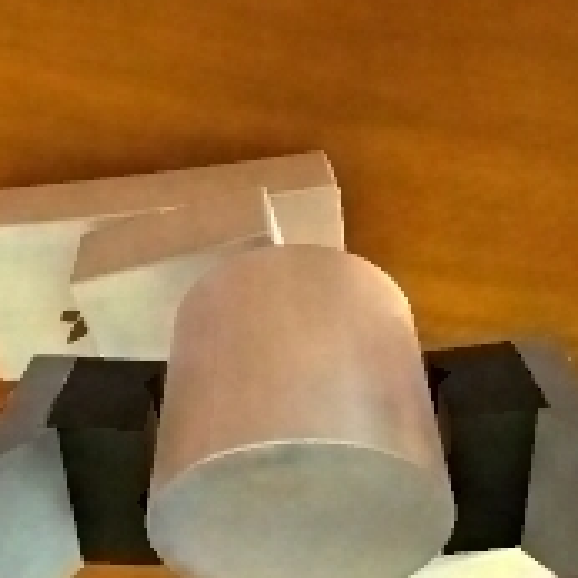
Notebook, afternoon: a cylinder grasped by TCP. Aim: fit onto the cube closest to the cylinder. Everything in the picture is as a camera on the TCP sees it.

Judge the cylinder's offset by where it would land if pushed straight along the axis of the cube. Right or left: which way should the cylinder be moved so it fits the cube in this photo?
left

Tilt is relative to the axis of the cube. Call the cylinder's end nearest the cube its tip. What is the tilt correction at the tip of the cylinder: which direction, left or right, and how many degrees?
Left, 5°

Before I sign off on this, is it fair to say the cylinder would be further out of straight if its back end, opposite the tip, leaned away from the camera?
Yes

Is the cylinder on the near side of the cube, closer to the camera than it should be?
Yes

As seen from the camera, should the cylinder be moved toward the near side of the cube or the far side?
far

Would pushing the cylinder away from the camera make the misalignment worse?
No
